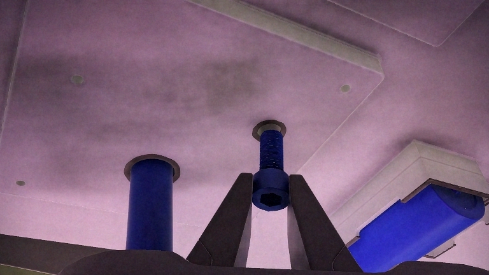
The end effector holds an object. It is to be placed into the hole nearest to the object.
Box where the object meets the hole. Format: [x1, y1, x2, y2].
[190, 80, 330, 220]
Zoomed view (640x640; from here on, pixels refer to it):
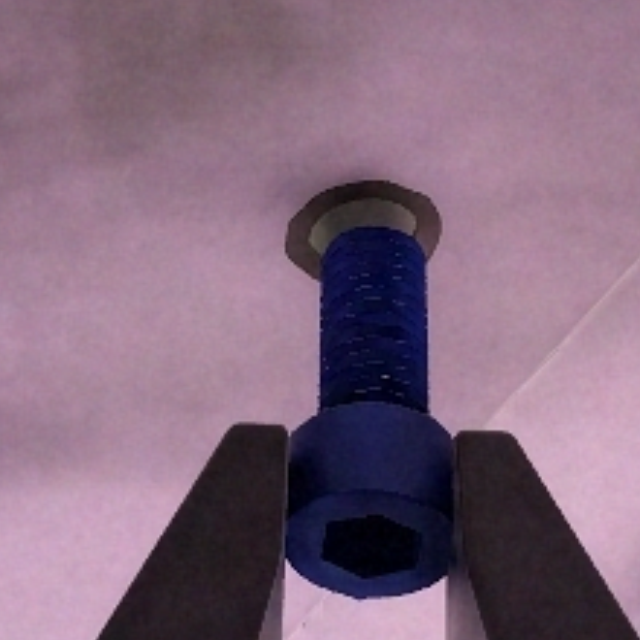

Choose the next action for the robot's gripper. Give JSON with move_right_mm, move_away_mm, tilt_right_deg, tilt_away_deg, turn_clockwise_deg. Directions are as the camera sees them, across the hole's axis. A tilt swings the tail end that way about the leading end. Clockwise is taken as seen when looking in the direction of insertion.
{"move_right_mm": -0.5, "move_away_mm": 1.7, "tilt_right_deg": 8, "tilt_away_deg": 5, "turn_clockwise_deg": 0}
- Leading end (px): (373, 257)
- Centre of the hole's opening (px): (363, 235)
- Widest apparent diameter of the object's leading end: 105 px
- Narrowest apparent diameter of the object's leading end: 73 px
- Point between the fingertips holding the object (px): (351, 476)
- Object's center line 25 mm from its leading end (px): (366, 508)
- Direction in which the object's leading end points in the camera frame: [0.06, -0.71, 0.70]
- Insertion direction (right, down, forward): [-0.10, -0.75, 0.65]
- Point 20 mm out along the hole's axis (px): (399, 435)
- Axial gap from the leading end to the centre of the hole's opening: 3.9 mm
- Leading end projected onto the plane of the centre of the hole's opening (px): (367, 220)
